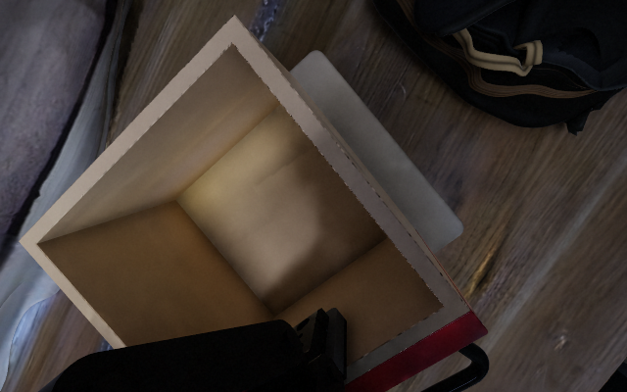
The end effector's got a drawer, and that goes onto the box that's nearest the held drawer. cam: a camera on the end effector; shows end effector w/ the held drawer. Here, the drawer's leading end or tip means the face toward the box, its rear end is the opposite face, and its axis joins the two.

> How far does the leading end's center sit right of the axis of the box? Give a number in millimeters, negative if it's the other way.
-5.0

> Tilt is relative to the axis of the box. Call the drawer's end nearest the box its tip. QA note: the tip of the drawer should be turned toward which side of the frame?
Right

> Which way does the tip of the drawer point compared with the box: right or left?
Left

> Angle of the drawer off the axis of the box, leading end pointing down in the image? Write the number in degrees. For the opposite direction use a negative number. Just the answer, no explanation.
-6.0

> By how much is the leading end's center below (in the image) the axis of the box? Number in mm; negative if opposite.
4.4

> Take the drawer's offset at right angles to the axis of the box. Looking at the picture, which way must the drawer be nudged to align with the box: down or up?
Up

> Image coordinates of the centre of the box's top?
(301, 208)

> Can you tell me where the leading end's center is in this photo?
(289, 217)

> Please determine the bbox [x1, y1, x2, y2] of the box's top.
[159, 44, 469, 357]

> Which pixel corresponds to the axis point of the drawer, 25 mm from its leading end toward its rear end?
(279, 229)

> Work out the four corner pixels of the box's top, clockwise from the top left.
(159, 190), (316, 44), (469, 230), (286, 357)

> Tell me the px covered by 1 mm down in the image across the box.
1.5

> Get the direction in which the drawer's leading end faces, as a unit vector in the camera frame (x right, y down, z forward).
[0.14, -0.18, 0.97]

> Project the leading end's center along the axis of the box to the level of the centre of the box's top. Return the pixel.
(293, 215)
